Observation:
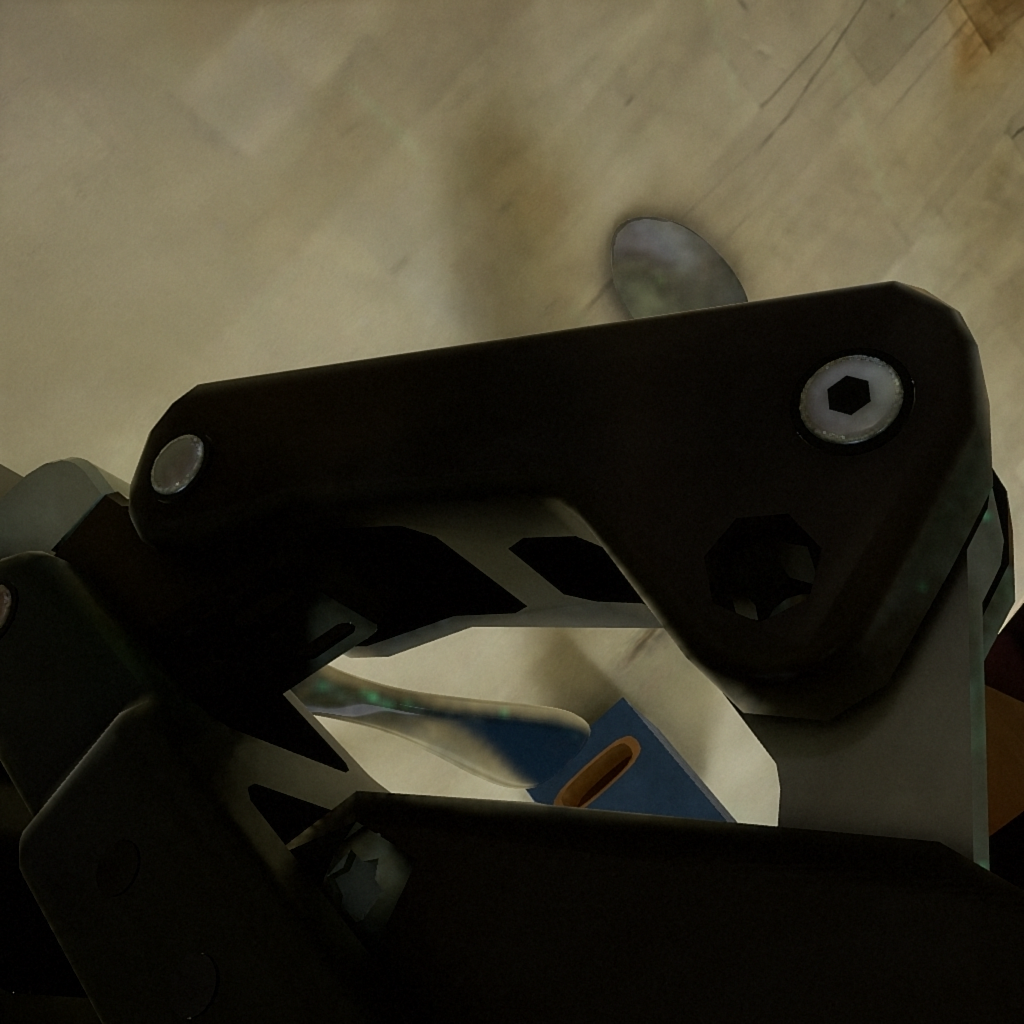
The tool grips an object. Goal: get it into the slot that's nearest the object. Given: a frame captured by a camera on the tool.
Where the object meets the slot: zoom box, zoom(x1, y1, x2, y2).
zoom(400, 580, 760, 940)
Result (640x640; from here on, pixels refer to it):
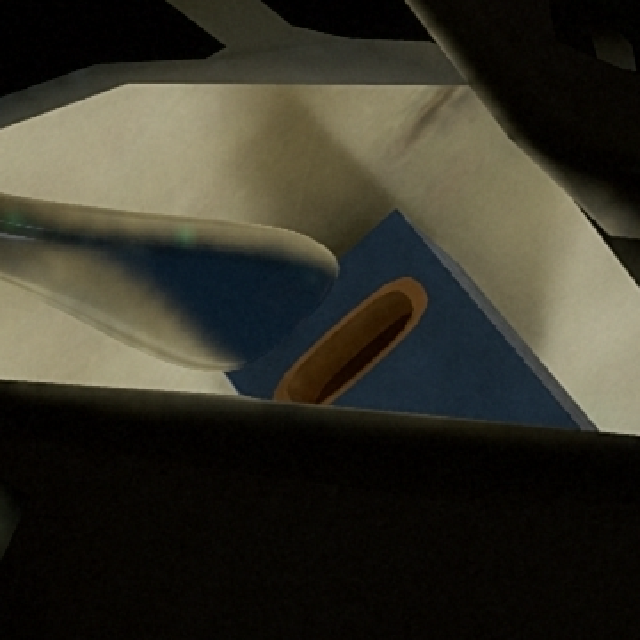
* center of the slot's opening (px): (349, 349)
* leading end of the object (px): (295, 313)
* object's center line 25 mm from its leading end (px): (222, 296)
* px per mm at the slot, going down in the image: 6.2
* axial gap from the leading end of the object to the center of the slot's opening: 42.8 mm
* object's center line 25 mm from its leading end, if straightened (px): (226, 268)
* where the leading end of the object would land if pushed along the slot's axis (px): (391, 376)
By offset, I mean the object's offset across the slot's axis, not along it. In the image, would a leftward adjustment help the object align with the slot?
Yes
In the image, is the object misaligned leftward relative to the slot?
No
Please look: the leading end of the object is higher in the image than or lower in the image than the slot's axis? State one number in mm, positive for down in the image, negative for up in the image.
+5.0
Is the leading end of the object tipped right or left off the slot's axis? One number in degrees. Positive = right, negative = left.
+2
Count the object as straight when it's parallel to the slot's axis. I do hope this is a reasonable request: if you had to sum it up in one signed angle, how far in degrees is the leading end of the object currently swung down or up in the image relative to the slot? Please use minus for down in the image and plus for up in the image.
+8°
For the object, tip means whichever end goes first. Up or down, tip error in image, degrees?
Up 8°
